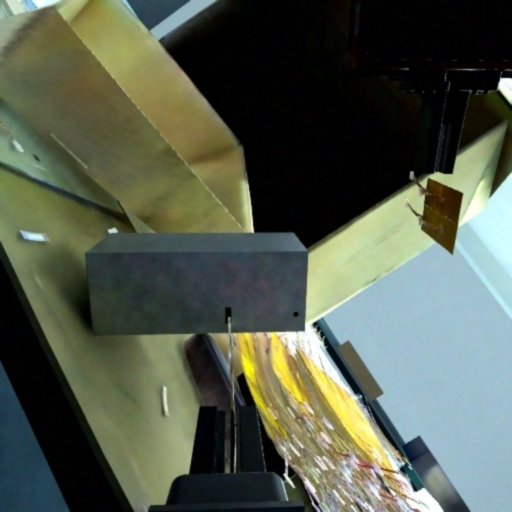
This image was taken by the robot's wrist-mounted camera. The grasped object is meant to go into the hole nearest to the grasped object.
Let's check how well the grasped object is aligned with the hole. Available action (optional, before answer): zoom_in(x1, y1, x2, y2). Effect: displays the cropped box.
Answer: zoom_in(160, 270, 260, 370)
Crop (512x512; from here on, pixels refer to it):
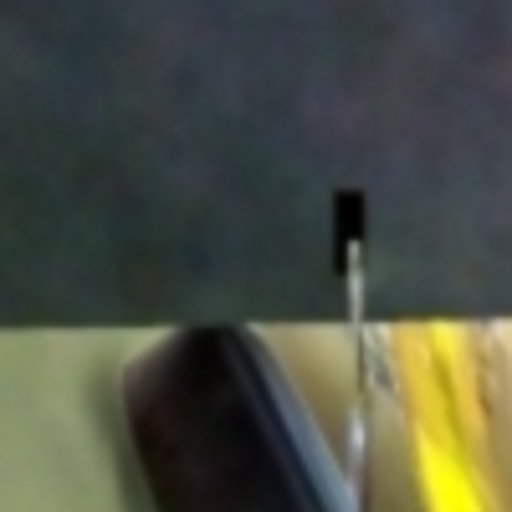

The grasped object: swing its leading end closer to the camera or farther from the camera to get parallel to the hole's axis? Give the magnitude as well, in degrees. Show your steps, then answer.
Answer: If it were straight, the grasped object would be seen about 24° from end-on
It's seen about 28° from end-on
Its rear end leans 28 - 24 = 4° farther from the camera, so its leading end points closer to the camera
So: 4° farther

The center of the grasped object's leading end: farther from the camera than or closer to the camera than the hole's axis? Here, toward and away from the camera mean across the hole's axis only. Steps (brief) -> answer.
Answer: Leading end at (355, 269), hole at (350, 232)
Gap along the axis ≈ 0.9 mm
Pushed straight in, it lands at (354, 265)
Its miss has a component of 33.0 px farther from the camera
Scale that way ≈ 8.49 px/mm
Offset = 33.0 / 8.49 = 3.9 mm
So: farther

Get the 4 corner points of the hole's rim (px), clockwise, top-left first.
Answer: (334, 193), (364, 193), (364, 271), (335, 272)
